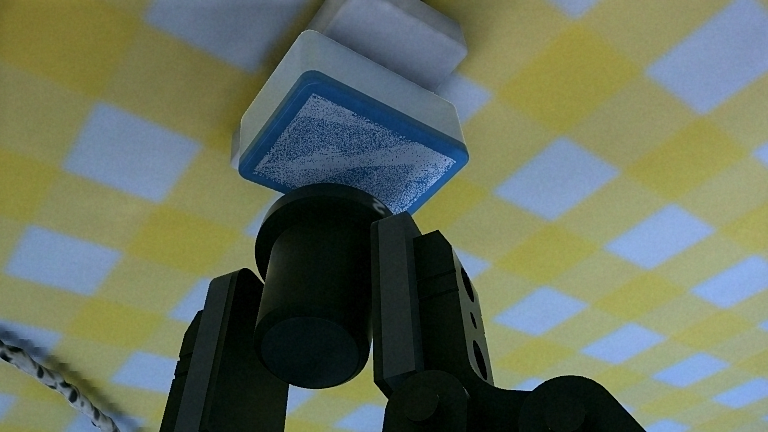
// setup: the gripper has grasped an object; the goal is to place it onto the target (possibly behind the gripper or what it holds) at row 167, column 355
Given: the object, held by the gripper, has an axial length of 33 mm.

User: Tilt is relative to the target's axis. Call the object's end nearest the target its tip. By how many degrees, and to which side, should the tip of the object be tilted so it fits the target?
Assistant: 9° to the left
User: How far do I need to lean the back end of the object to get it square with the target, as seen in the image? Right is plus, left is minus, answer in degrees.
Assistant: 9°
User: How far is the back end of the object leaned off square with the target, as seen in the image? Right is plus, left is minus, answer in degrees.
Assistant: -9°
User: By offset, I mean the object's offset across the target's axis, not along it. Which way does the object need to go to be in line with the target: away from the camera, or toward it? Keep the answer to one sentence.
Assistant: It needs to go toward the camera.
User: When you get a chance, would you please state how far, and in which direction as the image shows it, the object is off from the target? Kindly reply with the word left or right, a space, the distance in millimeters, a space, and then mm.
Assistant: left 6.3 mm
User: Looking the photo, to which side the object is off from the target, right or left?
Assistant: Left
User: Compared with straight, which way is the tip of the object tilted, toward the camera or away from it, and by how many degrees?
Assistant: Away from the camera, 17°
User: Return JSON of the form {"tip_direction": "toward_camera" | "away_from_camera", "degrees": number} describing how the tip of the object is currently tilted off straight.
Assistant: {"tip_direction": "away_from_camera", "degrees": 17}
